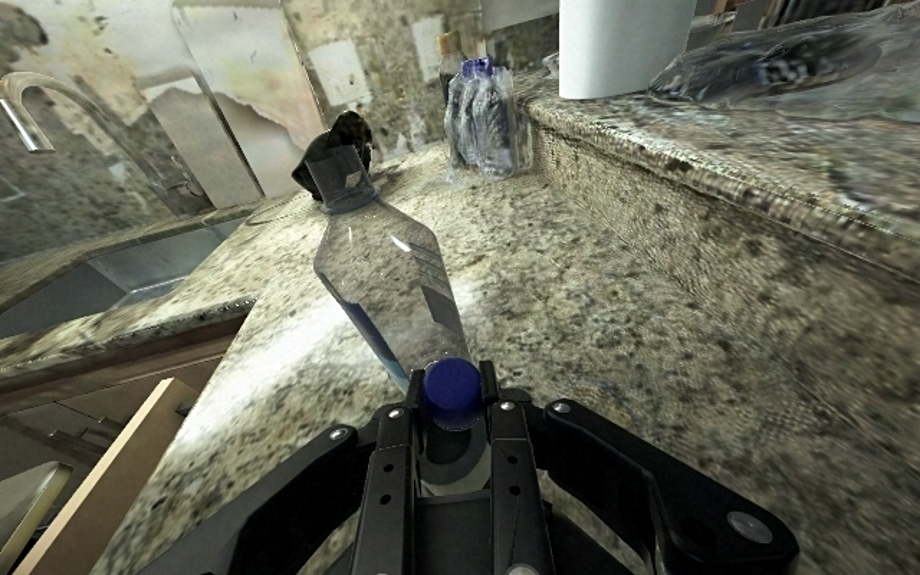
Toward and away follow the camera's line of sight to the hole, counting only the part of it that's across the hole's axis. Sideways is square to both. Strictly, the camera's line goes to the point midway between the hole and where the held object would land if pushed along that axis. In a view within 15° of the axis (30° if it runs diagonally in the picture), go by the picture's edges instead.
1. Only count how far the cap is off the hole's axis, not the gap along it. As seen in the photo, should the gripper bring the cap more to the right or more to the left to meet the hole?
It should bring it more to the left.
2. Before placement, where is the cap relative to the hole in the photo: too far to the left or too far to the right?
It's too far to the right.
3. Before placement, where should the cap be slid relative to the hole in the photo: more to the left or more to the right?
It should be slid more to the left.
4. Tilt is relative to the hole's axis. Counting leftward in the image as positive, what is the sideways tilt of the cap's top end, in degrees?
-7°
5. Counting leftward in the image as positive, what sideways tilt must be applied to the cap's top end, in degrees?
7°
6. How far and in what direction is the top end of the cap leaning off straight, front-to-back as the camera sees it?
9° toward the camera
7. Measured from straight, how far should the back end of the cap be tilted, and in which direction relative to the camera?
9°, away from the camera
